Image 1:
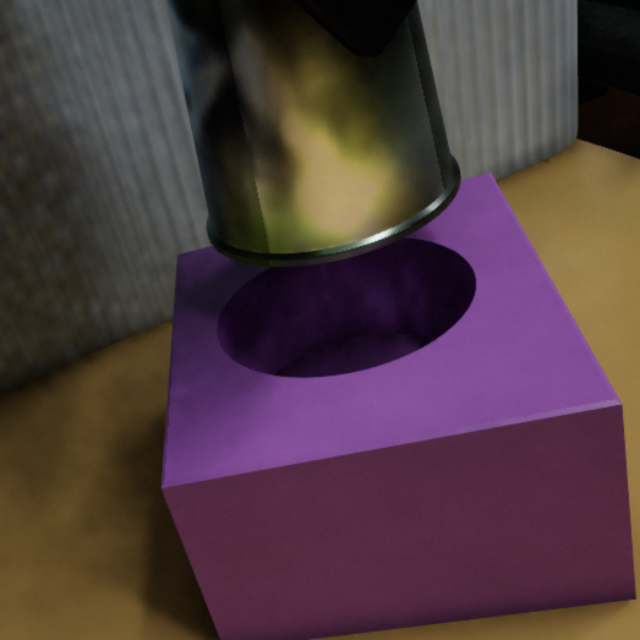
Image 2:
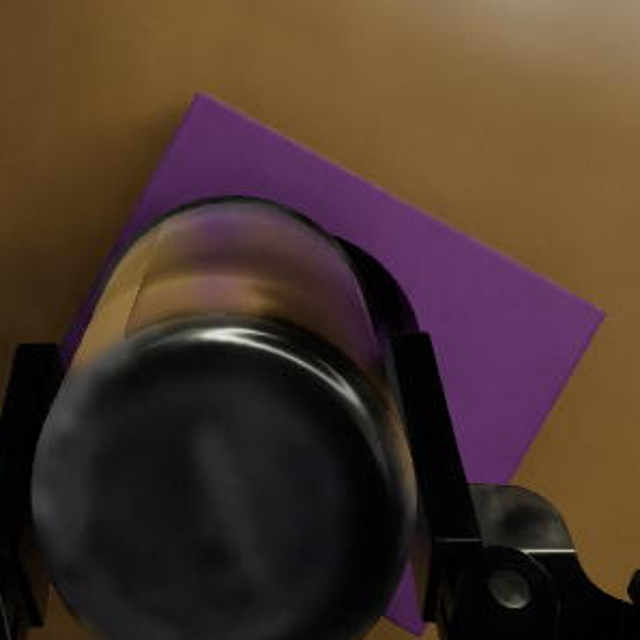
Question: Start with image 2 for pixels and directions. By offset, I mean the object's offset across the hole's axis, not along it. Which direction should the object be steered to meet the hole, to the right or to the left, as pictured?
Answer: It should be steered to the right.
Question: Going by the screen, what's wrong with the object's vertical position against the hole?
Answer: It's high
